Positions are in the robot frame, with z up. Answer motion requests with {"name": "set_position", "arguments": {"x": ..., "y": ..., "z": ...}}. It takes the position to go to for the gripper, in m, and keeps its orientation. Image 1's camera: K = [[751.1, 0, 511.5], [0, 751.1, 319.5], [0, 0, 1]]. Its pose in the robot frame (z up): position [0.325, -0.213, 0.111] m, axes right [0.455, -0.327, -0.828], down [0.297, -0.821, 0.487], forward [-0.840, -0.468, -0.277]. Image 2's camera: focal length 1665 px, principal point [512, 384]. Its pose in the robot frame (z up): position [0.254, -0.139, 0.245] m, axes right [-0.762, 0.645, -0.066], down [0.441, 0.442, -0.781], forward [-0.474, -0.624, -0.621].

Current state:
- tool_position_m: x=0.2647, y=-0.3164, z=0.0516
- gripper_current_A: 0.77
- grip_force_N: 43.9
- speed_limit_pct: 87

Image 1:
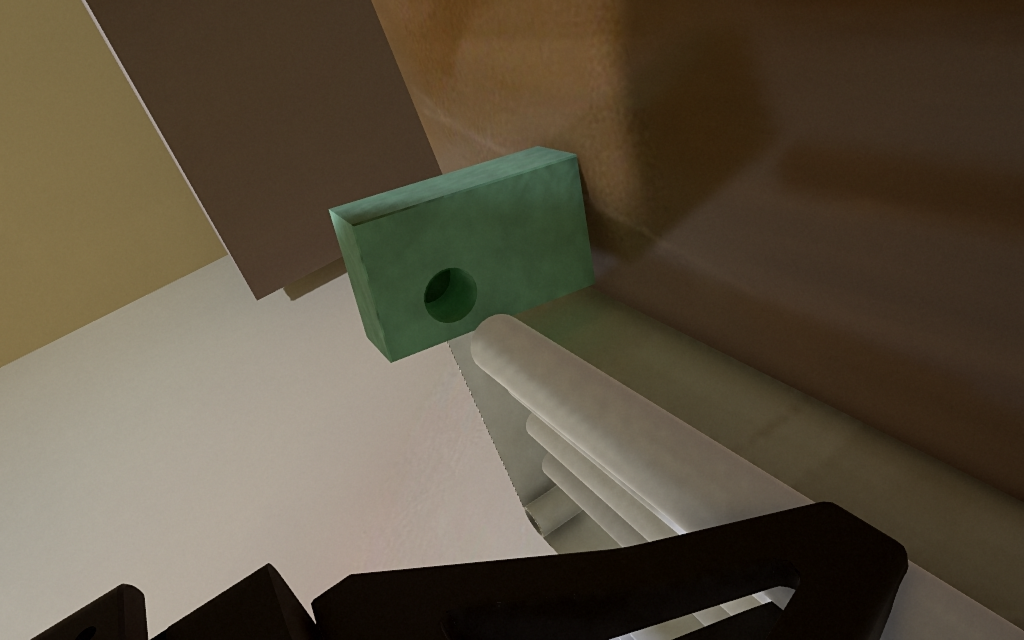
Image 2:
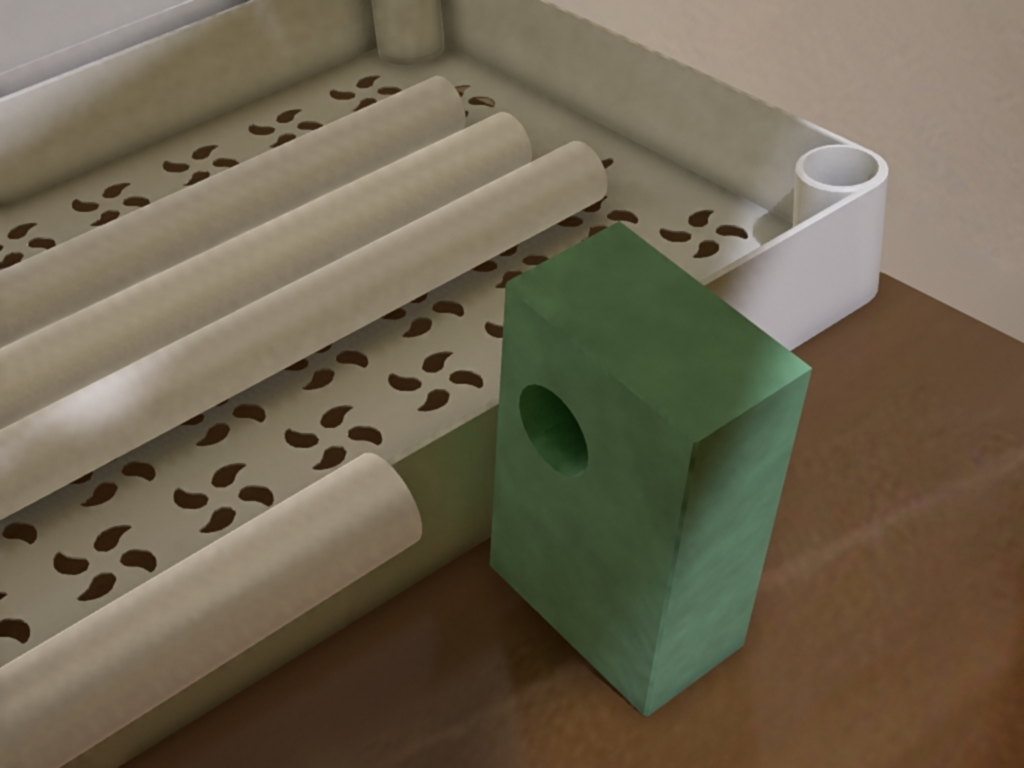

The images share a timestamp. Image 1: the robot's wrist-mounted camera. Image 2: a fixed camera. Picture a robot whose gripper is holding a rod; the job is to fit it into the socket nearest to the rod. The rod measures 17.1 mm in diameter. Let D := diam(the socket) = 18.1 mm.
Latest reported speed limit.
87%
